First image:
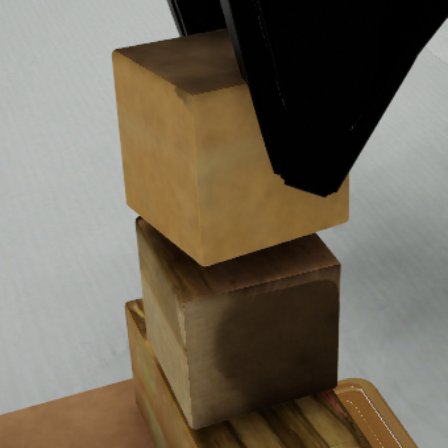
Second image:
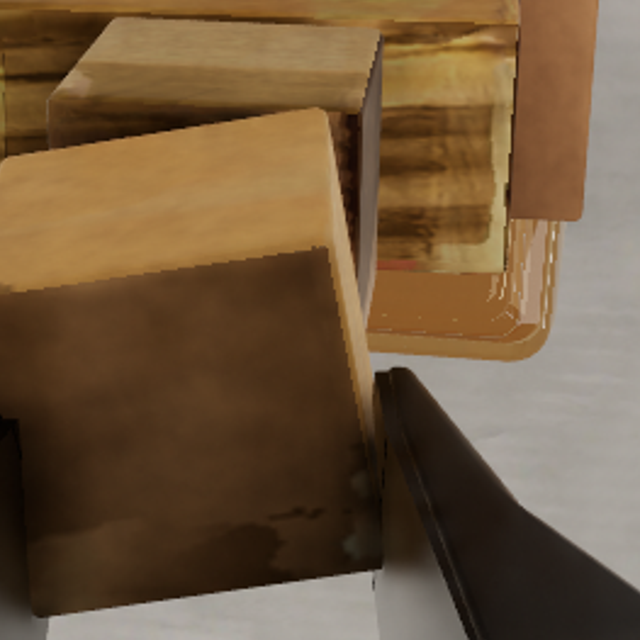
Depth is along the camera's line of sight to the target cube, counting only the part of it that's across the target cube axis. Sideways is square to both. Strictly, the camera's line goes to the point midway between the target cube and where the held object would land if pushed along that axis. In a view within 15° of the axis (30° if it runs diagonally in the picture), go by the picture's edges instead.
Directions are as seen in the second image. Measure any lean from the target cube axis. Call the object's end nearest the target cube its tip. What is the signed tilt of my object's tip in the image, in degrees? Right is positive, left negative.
-7°
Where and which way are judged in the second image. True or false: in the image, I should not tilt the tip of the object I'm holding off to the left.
True
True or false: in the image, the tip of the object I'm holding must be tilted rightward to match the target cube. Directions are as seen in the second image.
True
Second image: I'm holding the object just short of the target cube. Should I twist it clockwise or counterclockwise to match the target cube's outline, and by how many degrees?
Clockwise, 10 degrees.
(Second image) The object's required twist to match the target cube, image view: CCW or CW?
CW
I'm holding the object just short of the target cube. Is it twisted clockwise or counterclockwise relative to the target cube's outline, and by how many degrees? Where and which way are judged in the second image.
Counterclockwise, 10 degrees.
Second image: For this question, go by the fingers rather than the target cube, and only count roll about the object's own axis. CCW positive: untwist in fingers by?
-9°
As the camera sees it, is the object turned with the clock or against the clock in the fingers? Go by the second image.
against
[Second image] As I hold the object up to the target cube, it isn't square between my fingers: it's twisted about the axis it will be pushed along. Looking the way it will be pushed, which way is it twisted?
Counterclockwise
